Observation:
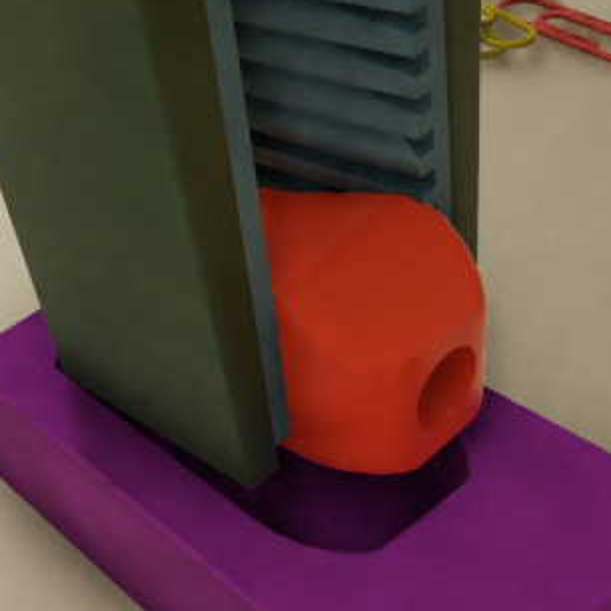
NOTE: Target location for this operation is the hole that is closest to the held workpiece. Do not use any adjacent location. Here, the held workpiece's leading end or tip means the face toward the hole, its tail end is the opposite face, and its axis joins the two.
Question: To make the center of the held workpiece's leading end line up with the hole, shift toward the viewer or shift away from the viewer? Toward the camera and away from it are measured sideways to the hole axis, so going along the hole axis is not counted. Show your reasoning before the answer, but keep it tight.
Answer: Leading end at (276, 357), hole at (252, 402)
Gap along the axis ≈ 2.0 mm
Pushed straight in, it lands at (276, 371)
Its miss has a component of 32.2 px away from the viewer
Scale that way ≈ 7.2 px/mm
Offset = 32.2 / 7.2 = 4.5 mm
Final answer: Toward
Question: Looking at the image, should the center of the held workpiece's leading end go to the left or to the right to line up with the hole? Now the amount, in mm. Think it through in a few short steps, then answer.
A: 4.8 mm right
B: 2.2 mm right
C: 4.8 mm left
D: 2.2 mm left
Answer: Leading end at (276, 357), hole at (252, 402)
Gap along the axis ≈ 2.0 mm
Pushed straight in, it lands at (276, 371)
Its miss has a component of 24.4 px to the right
Scale that way ≈ 10.94 px/mm
Offset = 24.4 / 10.94 = 2.2 mm
Final answer: D
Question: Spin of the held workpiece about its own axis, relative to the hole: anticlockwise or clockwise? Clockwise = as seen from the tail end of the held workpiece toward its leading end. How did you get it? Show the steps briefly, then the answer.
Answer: Across its leading end, its midline runs from (143, 290) to (446, 443)
Matched to the hole, that would run from (149, 286) to (439, 448)
So it's rolled about 3° anticlockwise
Final answer: Anticlockwise
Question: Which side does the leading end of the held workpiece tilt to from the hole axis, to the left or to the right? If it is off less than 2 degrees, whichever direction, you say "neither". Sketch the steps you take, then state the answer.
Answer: Leading end at (276, 357)
10 mm back along its center line: (269, 281)
If it were straight, that would be at (276, 281)
The difference has a component of 7.1 px to the left
At about 11.49 px/mm, that's 7.1 / 11.49 = 0.6 mm
Its tail end leans asin(0.6 / 10) = 3° that way, so its leading end points to the right
Final answer: Right
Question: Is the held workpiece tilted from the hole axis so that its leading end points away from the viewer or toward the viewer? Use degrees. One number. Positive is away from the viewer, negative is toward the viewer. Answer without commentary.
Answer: 0
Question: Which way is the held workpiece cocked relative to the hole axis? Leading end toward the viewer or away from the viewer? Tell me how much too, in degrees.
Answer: 0 degrees
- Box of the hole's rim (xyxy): [60, 276, 467, 551]
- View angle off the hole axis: 44 degrees
